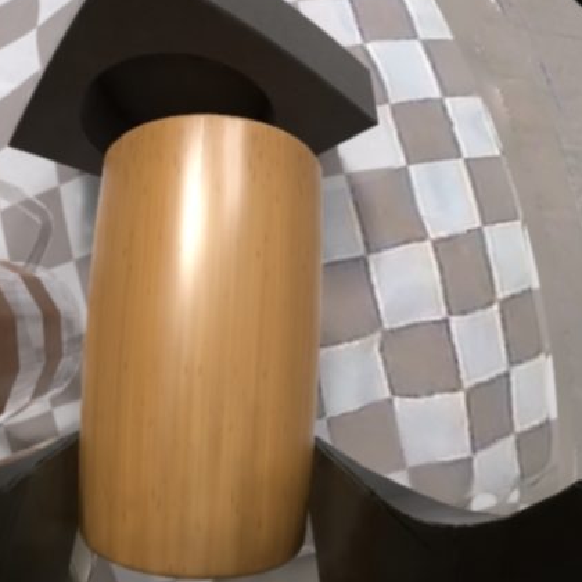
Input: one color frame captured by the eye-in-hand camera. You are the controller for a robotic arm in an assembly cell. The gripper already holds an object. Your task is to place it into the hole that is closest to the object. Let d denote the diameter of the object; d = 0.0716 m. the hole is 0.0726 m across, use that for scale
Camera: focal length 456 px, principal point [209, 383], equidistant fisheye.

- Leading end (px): [213, 169]
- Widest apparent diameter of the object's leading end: 214 px
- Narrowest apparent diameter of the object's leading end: 95 px
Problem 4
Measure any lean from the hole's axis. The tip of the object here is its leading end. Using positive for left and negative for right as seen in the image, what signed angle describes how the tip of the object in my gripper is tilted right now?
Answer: 2°
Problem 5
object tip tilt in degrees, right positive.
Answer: -2
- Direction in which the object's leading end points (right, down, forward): [0.06, -1.00, 0.00]
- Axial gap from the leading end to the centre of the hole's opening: 22.6 mm
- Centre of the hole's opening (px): [176, 126]
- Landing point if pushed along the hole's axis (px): [217, 121]
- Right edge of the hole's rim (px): [274, 140]
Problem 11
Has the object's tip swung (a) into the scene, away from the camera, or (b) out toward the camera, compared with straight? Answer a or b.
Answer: b
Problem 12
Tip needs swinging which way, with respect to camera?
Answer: Away from the camera.
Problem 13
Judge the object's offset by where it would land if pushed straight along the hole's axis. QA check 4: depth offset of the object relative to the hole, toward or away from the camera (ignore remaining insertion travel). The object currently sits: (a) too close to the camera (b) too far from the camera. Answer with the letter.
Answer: a
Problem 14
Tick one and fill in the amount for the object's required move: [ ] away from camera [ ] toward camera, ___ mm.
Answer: Away from camera, 5.7 mm
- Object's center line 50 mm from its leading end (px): [203, 315]
